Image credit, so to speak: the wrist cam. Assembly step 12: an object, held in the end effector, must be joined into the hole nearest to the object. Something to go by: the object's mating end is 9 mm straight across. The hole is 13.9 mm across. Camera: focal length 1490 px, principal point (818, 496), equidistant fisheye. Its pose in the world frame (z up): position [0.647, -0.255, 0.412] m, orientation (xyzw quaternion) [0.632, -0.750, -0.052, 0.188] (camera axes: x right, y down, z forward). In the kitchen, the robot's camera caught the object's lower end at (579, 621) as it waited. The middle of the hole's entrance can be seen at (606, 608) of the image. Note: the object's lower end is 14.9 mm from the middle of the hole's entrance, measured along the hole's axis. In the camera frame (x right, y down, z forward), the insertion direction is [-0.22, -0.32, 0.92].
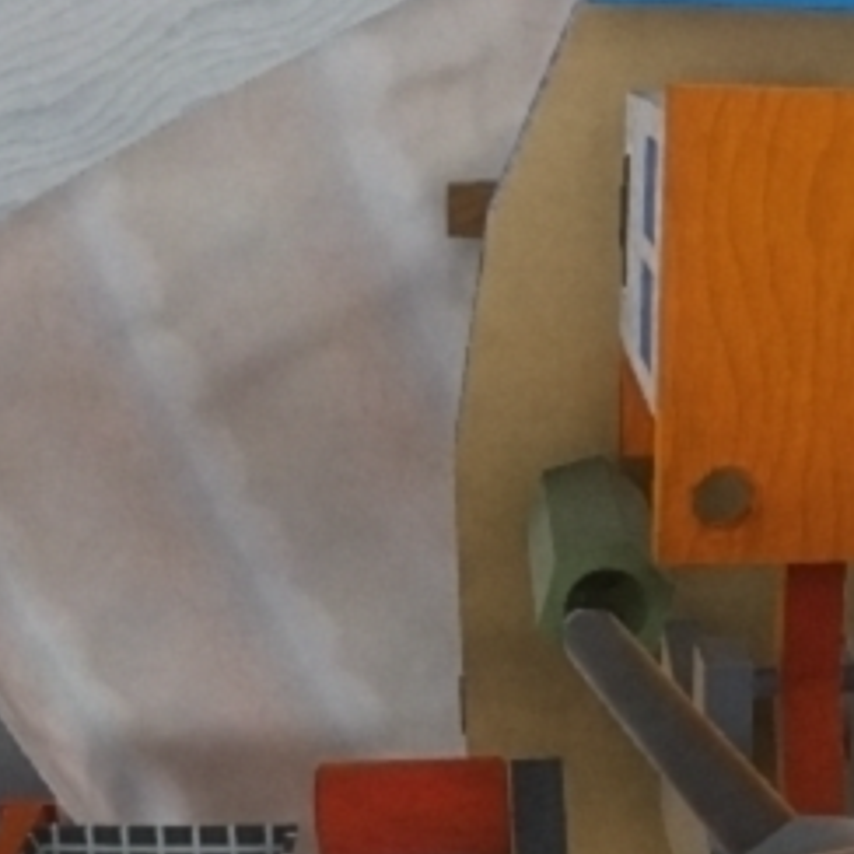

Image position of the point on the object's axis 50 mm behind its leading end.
(698, 763)
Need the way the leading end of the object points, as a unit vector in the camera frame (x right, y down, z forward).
[-0.43, -0.27, 0.86]
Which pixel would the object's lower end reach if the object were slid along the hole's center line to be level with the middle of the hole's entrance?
(572, 584)
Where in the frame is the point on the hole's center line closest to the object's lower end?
(615, 646)
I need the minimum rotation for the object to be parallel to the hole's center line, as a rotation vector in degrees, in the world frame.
[-13, 1, 0]
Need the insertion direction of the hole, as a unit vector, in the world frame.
[0.00, 0.00, -1.00]
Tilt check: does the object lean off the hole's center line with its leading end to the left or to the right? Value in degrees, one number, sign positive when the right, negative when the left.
-13
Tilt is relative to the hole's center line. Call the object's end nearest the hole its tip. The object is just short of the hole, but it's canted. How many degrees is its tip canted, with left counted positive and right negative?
+13°
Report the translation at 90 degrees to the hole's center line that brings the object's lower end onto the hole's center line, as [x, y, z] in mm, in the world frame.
[-5.2, -4.6, 0.0]
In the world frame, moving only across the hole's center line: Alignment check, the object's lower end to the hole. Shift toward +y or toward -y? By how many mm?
-y, 4.6 mm
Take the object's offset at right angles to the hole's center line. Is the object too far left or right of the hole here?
left
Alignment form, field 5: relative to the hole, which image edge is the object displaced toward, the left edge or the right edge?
Left edge
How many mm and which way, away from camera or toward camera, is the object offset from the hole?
5.2 mm toward the camera.
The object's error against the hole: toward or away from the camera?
Toward
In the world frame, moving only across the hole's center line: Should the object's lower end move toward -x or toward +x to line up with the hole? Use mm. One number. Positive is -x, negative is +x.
5.2
